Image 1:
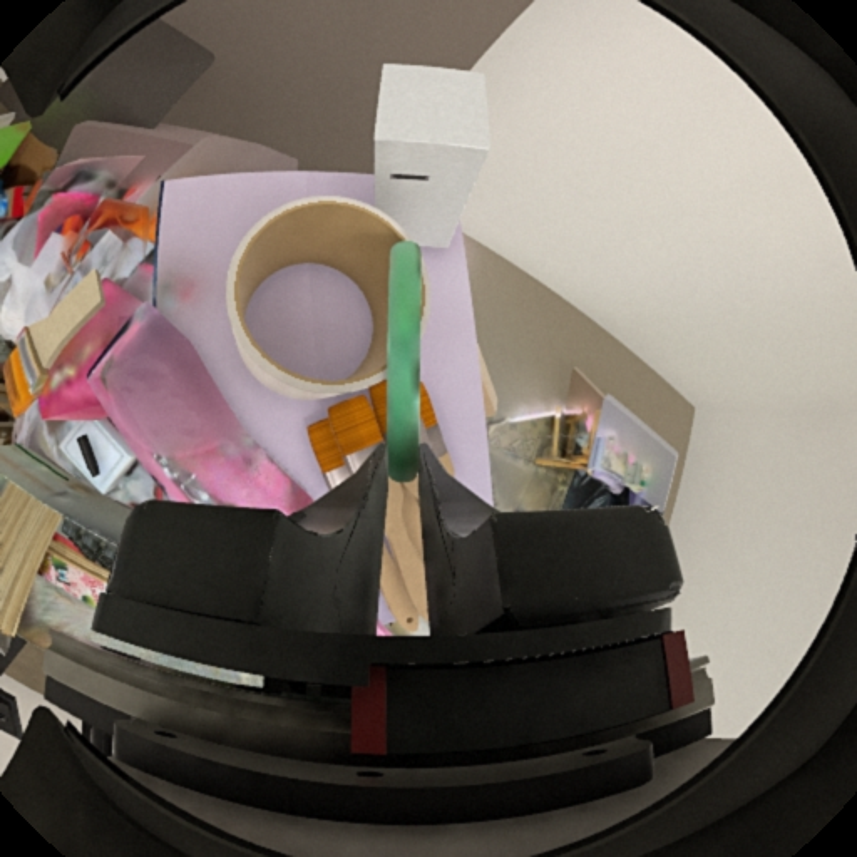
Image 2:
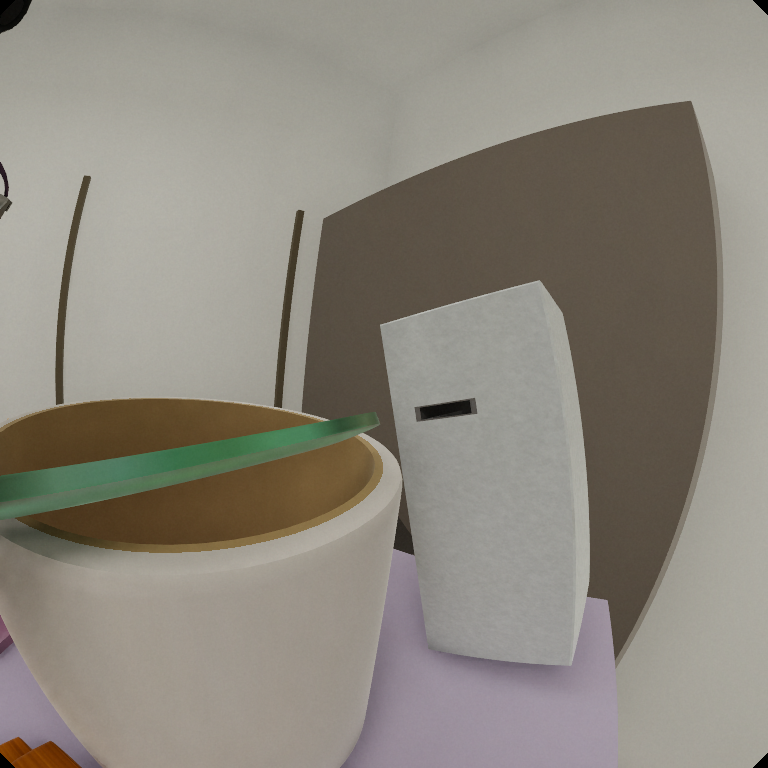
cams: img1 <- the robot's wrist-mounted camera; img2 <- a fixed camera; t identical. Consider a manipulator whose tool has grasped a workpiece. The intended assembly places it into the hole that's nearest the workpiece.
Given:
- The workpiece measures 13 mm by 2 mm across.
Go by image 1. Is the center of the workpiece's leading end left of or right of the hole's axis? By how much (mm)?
left, 0.4 mm
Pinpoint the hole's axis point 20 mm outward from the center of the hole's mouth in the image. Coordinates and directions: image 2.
(405, 418)
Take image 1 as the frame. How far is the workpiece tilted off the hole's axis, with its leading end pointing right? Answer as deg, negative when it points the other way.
0
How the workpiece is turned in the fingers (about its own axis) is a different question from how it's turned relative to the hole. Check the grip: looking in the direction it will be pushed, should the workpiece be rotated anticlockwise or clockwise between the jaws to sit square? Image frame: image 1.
It should be rotated clockwise between the jaws.
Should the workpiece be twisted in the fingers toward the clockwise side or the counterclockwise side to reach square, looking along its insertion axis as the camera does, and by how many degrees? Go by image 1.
the clockwise side, 9 degrees
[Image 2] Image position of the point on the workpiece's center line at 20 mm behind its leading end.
(275, 447)
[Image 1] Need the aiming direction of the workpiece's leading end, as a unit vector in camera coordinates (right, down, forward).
[0.01, -1.00, -0.06]
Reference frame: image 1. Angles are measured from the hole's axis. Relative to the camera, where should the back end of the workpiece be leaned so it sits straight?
Toward the camera
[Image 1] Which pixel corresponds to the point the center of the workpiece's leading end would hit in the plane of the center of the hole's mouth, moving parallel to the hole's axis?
(408, 176)
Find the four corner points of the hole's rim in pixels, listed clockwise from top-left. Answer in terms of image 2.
(419, 407), (469, 400), (471, 413), (421, 419)
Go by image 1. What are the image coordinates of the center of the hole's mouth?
(409, 177)
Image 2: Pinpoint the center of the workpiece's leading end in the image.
(362, 426)
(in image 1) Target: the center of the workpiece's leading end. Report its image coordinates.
(406, 241)
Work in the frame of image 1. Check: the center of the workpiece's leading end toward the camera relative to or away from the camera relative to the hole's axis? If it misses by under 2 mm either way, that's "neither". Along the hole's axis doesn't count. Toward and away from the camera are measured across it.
neither
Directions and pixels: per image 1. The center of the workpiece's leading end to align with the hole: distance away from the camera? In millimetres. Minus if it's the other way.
0.1
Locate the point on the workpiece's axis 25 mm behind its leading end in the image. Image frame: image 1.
(404, 297)
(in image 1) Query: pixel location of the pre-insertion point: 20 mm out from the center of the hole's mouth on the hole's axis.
(408, 213)
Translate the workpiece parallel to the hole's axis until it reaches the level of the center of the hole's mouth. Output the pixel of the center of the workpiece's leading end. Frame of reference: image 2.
(443, 410)
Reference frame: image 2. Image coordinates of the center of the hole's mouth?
(444, 410)
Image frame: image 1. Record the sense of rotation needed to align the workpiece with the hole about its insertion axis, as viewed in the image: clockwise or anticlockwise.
clockwise
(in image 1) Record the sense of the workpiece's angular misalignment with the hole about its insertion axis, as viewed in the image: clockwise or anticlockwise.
anticlockwise
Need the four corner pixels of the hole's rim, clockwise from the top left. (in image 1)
(393, 174), (426, 176), (425, 180), (393, 178)
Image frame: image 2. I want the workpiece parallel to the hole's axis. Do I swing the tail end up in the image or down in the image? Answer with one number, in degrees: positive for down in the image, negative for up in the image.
-2
